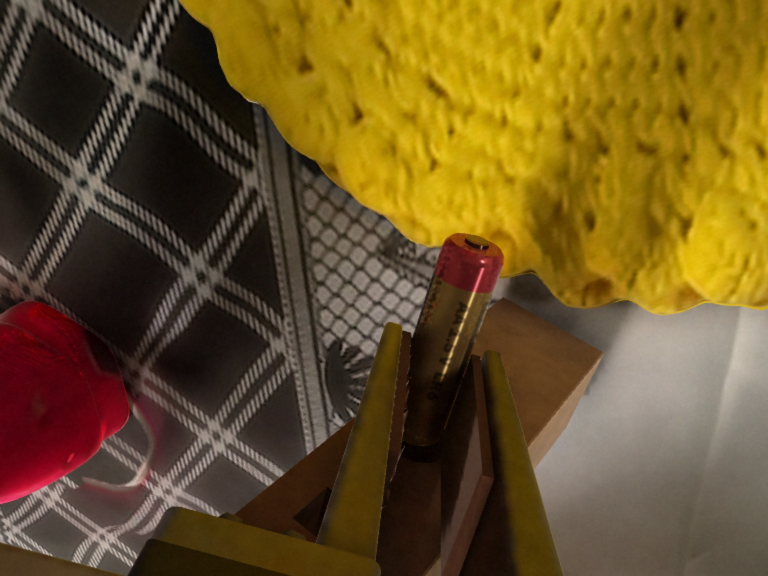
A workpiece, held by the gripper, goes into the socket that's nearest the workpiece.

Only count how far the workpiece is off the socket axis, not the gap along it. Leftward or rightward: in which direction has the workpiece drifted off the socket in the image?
Leftward
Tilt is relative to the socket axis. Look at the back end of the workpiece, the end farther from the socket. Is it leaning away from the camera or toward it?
Away
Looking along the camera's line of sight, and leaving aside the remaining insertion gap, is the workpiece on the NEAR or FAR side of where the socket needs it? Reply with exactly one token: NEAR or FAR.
NEAR
